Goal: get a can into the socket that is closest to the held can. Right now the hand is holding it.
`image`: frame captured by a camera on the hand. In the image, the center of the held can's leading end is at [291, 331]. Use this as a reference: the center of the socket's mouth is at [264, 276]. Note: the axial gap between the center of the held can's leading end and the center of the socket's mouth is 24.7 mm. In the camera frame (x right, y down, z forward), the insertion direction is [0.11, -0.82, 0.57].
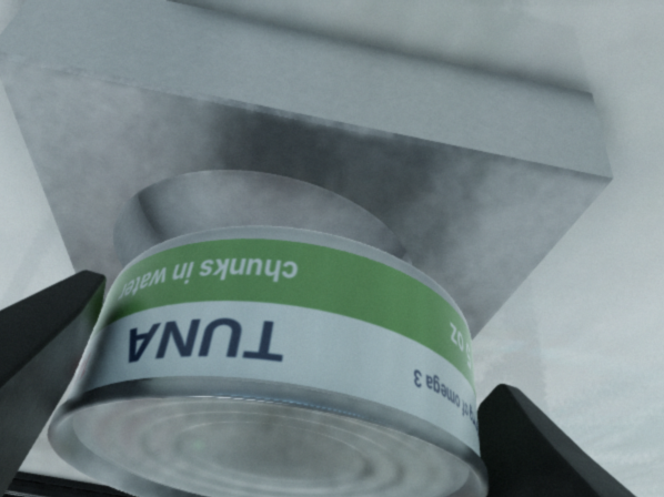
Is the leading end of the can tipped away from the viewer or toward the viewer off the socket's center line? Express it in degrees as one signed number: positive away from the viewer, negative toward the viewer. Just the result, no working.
1

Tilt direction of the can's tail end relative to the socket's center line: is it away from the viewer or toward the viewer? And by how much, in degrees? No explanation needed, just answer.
1° toward

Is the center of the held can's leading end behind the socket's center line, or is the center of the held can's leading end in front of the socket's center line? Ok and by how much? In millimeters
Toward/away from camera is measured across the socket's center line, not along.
17 mm in front

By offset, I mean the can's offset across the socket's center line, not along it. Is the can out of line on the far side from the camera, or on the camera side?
On the camera side, 17 mm.

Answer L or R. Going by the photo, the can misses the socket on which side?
R

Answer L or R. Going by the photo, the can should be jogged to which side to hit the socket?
L

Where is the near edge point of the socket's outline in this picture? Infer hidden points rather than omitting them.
[278, 174]

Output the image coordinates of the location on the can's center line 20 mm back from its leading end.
[279, 411]

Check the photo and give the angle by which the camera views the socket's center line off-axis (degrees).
58

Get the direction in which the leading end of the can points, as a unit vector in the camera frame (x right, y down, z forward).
[0.10, -0.80, 0.59]

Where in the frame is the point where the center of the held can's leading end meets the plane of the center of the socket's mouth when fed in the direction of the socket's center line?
[304, 248]

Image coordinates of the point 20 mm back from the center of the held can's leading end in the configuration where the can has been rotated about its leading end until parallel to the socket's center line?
[277, 411]
